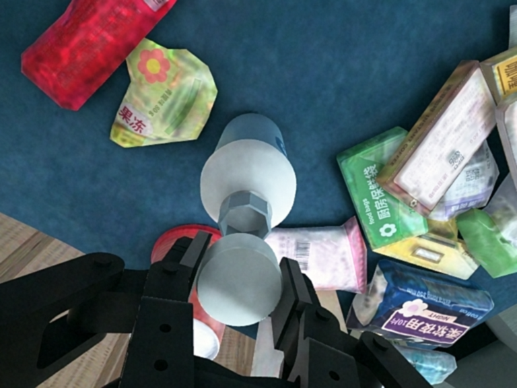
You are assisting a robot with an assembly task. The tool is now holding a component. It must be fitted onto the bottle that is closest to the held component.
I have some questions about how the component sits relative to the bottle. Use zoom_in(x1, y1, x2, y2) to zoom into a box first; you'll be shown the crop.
zoom_in(170, 160, 330, 320)
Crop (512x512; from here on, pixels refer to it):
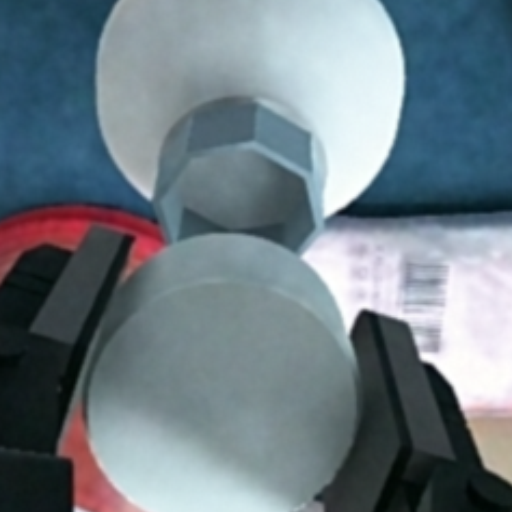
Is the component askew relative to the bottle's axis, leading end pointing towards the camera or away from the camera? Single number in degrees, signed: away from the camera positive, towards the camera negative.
+19
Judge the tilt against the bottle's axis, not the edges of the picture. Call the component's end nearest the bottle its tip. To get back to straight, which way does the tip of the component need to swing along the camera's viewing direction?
Toward the camera
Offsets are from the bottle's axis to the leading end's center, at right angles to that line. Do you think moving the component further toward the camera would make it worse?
No
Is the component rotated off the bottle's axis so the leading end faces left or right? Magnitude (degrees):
2° left
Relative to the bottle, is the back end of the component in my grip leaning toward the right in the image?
Yes
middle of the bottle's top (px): [238, 215]
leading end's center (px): [224, 351]
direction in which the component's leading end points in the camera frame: [-0.05, -0.16, 0.98]
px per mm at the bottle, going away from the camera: 4.7
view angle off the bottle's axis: 35°
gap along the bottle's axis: 30.2 mm
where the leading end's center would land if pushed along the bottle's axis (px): [235, 228]
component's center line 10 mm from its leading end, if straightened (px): [219, 404]
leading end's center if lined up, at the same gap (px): [227, 337]
